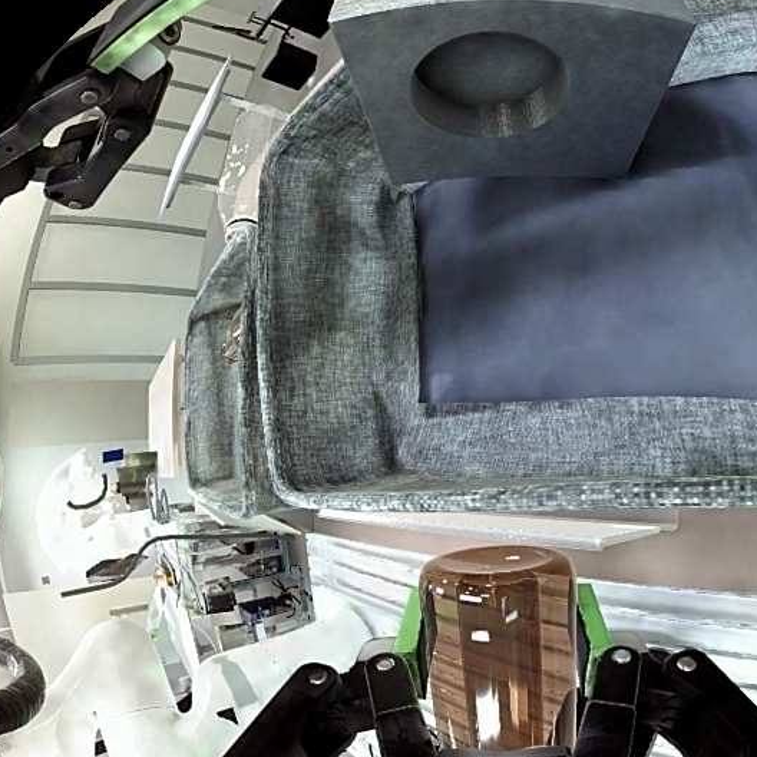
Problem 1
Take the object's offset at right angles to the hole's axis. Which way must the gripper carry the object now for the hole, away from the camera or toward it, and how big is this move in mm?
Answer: Toward the camera, 30 mm.

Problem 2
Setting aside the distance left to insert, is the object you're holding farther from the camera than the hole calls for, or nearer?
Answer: Farther

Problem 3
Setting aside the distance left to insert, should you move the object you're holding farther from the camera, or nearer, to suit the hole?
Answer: Nearer

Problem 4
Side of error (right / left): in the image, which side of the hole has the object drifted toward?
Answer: Left

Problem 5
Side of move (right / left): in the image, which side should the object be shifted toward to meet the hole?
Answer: Right

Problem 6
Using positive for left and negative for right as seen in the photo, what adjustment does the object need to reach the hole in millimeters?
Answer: -8 mm
